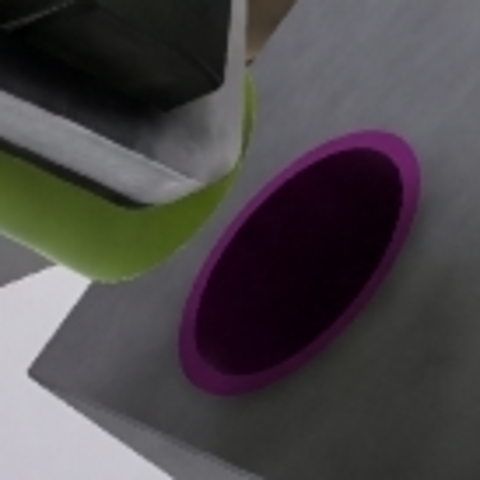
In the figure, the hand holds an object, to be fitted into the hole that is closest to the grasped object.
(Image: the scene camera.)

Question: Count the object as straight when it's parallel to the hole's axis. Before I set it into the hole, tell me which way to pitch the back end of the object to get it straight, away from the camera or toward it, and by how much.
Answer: Away from the camera by 9°

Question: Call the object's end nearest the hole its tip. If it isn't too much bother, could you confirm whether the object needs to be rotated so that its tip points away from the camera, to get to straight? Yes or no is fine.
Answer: No

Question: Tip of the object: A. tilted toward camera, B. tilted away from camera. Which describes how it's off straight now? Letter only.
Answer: B

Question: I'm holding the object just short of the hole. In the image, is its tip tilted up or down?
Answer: Up

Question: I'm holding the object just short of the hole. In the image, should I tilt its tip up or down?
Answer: Down

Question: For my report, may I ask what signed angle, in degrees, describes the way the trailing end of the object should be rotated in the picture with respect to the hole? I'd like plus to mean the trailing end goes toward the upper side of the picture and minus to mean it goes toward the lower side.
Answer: +7°

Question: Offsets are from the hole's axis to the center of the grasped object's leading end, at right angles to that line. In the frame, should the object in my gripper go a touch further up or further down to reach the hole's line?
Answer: up

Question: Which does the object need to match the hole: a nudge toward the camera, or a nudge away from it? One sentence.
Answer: It needs a nudge away from the camera.
